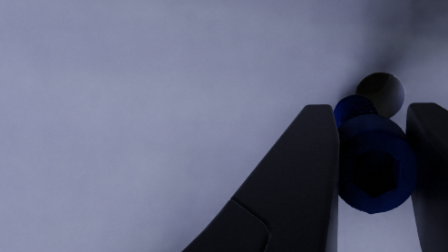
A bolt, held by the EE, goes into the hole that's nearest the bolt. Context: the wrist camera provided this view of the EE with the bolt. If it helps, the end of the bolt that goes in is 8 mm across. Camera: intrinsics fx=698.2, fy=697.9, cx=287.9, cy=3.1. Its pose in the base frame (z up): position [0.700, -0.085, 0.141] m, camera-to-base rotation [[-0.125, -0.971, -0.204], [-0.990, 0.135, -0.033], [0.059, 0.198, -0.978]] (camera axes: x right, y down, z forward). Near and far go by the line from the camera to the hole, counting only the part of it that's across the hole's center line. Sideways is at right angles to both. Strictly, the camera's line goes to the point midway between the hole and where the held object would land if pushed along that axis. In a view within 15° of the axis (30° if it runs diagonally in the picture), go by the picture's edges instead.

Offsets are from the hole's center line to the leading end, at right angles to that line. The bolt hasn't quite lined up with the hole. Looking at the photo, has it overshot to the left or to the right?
It has overshot to the left.
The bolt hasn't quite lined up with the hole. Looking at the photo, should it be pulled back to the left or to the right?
It should be pulled back to the right.
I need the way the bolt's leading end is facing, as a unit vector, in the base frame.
[-0.08, -0.04, -1.00]
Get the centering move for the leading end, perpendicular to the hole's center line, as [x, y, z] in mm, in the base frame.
[2.7, -5.2, 0.0]
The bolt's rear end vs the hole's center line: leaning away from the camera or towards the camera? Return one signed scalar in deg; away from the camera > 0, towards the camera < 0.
-5
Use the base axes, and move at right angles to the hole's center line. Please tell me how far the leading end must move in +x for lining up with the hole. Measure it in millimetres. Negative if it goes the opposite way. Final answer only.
3
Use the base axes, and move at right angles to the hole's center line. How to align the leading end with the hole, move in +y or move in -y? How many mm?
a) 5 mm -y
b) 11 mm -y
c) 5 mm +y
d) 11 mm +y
a
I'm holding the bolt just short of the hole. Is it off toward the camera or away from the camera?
It's off away from the camera.
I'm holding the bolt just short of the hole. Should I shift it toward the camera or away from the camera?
I should shift it toward the camera.
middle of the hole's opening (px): [380, 96]
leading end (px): [354, 115]
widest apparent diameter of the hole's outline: 49 px
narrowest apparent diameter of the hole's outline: 46 px
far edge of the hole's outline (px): [390, 117]
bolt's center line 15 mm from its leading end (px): [364, 141]
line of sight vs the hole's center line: 22°
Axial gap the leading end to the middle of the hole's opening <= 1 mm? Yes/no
yes
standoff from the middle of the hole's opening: 1 mm
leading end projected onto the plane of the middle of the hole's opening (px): [353, 114]
